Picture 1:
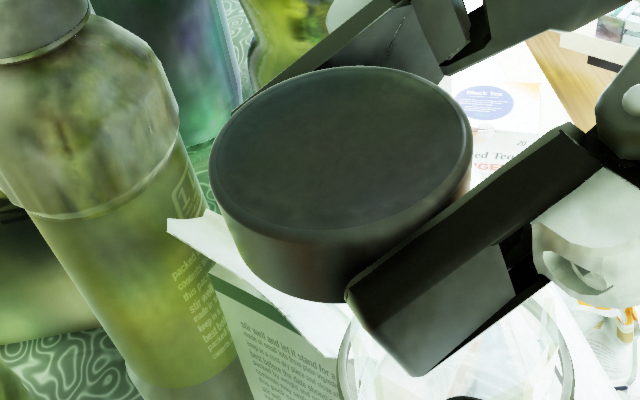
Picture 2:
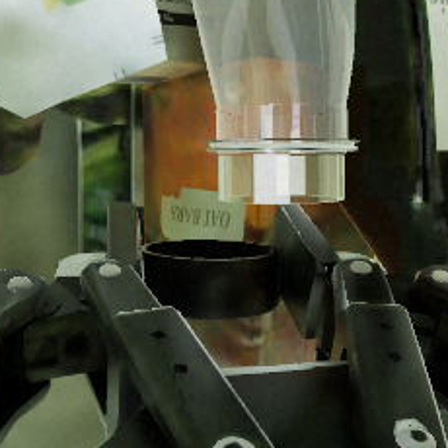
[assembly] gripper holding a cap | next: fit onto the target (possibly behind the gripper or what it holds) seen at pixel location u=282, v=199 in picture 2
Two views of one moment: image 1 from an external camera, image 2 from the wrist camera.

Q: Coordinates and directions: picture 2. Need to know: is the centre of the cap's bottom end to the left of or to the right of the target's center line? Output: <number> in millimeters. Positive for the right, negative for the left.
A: -19.4

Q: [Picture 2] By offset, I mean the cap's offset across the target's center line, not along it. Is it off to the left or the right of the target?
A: left

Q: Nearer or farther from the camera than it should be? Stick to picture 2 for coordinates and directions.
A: farther

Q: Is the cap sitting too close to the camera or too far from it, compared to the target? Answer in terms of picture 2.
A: Too far

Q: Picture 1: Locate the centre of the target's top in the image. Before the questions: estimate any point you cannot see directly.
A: [451, 315]

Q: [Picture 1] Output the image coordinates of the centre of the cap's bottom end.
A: [349, 210]

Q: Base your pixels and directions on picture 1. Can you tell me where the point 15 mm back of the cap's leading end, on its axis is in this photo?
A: [336, 141]

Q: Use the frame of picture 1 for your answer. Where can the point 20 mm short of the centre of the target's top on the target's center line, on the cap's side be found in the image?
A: [450, 233]

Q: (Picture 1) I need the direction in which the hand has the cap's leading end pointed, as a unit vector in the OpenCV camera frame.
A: [0.15, 0.69, 0.70]

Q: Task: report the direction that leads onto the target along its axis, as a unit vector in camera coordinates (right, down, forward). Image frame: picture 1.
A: [0.14, 0.70, 0.70]

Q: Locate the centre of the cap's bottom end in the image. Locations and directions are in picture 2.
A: [208, 247]

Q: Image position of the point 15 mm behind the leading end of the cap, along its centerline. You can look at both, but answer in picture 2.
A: [207, 301]

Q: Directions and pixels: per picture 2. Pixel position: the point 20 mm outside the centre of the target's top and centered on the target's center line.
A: [280, 275]

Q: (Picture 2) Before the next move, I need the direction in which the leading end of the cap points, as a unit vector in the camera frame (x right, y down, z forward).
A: [-0.01, -1.00, -0.03]

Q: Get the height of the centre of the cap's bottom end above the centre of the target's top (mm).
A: 13.2 mm

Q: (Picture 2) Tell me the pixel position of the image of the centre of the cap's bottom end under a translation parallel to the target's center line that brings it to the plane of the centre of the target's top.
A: [209, 198]

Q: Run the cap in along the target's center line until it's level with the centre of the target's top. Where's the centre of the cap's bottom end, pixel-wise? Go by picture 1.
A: [357, 261]
